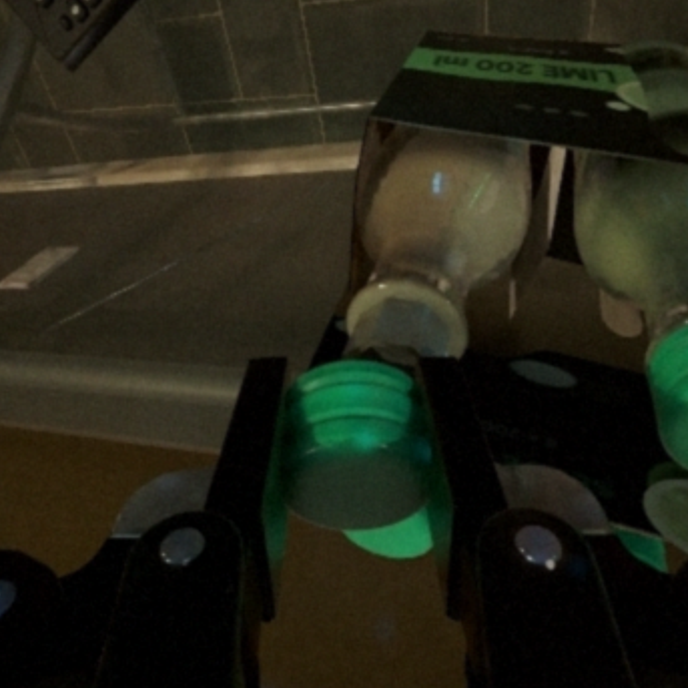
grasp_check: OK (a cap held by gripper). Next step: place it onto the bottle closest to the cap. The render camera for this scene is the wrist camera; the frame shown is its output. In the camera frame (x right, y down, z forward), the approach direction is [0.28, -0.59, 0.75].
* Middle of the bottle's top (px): (389, 379)
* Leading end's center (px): (354, 408)
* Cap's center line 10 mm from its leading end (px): (354, 456)
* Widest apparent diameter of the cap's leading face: 145 px
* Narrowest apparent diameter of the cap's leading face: 94 px
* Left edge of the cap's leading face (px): (282, 399)
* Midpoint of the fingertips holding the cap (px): (353, 397)
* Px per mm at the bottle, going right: 5.2
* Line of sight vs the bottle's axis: 46.7°
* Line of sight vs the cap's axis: 50.4°
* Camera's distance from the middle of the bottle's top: 11.1 cm
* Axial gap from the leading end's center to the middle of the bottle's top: 10.9 mm
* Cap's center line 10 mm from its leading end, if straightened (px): (337, 453)
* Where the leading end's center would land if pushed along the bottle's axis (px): (369, 367)
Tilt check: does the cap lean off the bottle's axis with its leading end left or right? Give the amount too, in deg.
15.9° left
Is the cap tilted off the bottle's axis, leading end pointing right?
No
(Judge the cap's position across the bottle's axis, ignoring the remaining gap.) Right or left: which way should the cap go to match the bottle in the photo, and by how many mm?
Right, 4.5 mm
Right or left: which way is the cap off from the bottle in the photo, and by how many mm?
Left, 4.5 mm
